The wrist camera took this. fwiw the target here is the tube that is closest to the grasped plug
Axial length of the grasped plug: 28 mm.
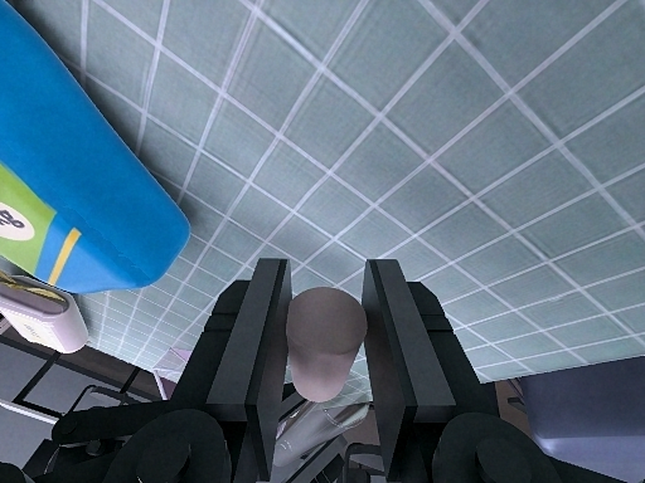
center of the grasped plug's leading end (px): (318, 375)
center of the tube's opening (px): (344, 396)
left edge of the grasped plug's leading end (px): (291, 375)
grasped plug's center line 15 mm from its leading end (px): (322, 346)
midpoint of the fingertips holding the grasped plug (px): (327, 307)
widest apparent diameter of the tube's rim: 52 px
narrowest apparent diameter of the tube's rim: 44 px
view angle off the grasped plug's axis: 28 degrees
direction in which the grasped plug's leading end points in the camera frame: [-0.08, 0.78, 0.62]
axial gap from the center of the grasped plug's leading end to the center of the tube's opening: 25.1 mm
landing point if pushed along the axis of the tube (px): (303, 396)
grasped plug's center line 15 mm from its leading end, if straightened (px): (331, 357)

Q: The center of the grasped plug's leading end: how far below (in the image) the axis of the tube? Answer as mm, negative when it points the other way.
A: 0.8

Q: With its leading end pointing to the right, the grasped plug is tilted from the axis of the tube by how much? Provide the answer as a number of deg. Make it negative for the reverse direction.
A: 8

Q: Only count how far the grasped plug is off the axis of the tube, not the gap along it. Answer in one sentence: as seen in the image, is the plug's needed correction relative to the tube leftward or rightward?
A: Its needed correction is rightward.

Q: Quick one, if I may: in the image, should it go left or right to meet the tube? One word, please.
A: right

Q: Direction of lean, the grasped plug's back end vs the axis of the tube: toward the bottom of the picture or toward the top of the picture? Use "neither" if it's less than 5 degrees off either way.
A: up

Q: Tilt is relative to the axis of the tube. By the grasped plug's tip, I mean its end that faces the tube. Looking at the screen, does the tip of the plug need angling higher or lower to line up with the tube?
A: Higher
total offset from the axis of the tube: 15.4 mm
